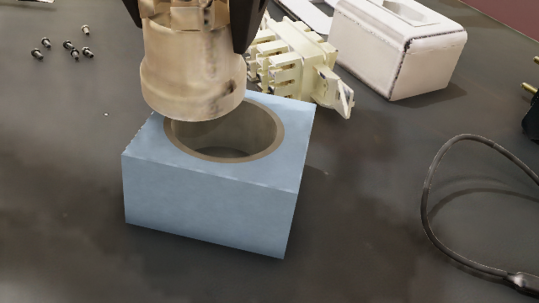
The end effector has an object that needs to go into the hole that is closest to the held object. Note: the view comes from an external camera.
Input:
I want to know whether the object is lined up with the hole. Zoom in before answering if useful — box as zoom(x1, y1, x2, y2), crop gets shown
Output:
zoom(80, 0, 350, 270)
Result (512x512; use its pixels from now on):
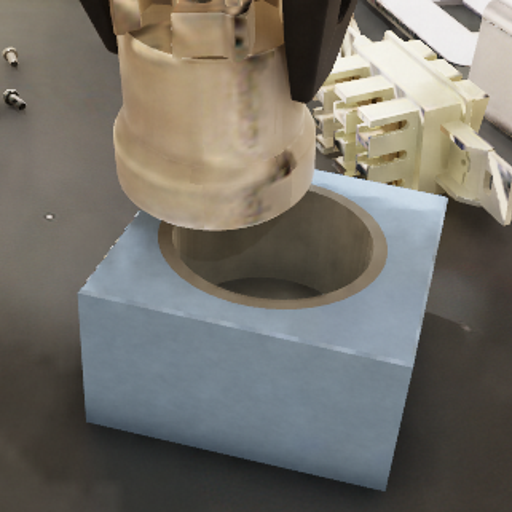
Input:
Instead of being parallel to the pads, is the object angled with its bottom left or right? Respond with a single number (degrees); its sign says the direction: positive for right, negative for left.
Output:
0
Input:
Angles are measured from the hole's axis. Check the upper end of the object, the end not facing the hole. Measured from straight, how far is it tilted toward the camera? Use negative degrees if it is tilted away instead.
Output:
8°
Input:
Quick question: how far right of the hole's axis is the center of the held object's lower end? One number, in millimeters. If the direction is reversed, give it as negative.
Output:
-12.9
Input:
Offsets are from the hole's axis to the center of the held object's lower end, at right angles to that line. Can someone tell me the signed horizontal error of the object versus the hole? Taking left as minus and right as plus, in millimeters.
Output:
-12.9 mm
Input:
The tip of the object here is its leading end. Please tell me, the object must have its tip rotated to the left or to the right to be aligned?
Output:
To the left.
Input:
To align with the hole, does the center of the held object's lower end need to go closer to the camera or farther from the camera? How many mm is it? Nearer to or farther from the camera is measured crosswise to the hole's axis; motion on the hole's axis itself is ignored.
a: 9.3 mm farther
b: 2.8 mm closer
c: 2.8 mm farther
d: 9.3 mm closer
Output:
d
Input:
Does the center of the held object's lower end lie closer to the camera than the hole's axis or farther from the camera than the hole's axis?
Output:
Farther
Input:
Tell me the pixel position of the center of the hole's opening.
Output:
(274, 236)
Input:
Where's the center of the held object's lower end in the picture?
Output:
(217, 167)
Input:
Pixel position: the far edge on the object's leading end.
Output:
(222, 110)
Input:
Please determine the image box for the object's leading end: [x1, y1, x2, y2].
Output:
[117, 110, 314, 233]
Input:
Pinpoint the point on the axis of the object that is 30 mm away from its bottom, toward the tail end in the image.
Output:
(213, 39)
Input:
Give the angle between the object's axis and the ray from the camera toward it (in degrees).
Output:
52°
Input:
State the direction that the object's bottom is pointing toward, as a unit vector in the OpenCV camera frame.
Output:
[-0.09, 0.70, 0.71]
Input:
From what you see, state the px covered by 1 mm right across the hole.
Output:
4.8
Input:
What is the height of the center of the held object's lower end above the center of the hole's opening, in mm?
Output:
10.1 mm
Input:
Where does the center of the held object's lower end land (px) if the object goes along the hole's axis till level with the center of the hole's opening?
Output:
(215, 208)
